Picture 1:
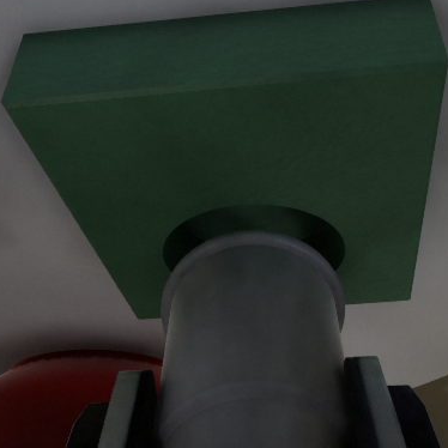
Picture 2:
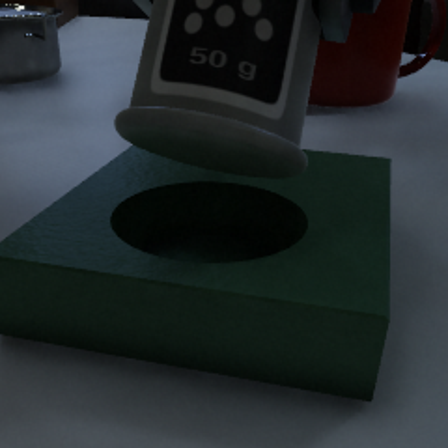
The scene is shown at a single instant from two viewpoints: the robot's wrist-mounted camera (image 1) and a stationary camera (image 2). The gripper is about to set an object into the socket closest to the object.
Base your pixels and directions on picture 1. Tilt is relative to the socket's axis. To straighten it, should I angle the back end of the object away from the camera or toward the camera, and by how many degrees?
Away from the camera, 30 degrees
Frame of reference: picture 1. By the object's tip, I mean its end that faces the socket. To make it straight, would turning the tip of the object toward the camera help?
Yes
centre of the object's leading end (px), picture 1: x=253, y=307
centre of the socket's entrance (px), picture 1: x=254, y=256
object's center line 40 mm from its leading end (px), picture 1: x=254, y=423
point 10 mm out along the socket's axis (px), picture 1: x=254, y=289
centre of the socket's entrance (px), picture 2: x=210, y=216
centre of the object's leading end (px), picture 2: x=209, y=156
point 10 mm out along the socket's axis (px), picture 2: x=210, y=178
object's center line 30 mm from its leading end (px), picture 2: x=235, y=31
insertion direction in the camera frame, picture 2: [-0.03, 0.85, 0.53]
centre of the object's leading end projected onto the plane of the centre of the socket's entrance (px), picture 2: x=209, y=215
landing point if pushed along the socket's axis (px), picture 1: x=252, y=255
